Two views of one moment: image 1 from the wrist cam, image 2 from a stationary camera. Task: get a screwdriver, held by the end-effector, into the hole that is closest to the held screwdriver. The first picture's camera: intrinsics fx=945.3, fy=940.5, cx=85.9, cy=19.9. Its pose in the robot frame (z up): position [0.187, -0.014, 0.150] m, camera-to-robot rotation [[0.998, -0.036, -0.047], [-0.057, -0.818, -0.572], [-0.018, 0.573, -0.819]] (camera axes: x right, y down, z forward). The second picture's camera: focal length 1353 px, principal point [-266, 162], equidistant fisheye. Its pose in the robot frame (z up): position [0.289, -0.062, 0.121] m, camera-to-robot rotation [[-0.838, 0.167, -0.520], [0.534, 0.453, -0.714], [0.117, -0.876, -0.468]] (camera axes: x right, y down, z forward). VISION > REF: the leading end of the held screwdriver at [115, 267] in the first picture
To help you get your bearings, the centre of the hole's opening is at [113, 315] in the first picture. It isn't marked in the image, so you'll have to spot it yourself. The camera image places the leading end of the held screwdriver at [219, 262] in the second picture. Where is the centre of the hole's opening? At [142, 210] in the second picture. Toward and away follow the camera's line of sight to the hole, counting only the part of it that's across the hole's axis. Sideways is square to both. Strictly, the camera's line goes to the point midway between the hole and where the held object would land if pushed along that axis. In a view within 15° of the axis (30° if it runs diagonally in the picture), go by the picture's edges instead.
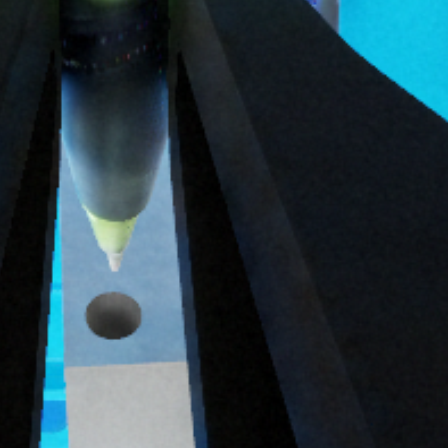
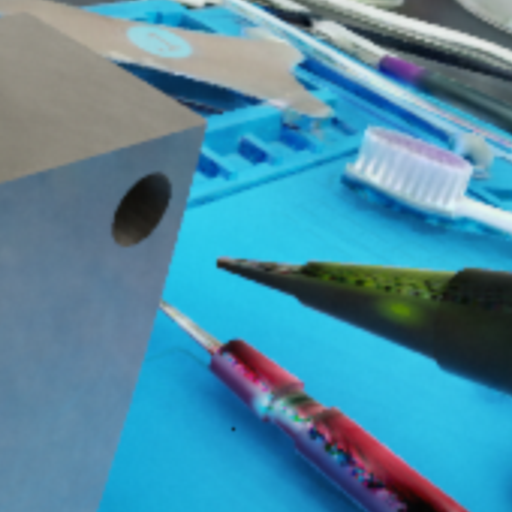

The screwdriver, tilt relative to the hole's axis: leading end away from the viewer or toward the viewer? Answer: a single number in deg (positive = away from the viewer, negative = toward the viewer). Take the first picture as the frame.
20

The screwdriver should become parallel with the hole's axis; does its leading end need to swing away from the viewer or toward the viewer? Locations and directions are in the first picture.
Toward
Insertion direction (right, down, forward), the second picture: [-0.51, -0.46, 0.73]
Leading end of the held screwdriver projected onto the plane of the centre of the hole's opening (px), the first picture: [115, 317]

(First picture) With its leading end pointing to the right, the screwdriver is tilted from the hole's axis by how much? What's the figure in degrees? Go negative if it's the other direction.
0
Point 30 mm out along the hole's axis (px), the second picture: [357, 363]
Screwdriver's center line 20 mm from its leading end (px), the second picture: [385, 303]
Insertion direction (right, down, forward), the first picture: [0.02, 0.82, 0.57]
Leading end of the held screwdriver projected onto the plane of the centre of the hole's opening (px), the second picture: [141, 207]

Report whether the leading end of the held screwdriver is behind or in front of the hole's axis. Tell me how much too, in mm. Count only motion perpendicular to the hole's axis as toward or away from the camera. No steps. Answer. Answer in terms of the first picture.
0 mm
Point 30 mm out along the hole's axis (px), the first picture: [111, 174]

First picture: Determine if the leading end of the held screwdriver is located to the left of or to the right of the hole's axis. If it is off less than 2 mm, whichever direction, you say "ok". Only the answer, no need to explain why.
ok

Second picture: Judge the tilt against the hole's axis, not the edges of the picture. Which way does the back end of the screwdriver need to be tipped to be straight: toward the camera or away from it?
The back end needs to be tipped away from the camera.

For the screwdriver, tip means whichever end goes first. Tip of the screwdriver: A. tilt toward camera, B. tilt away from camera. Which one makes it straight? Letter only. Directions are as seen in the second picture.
A
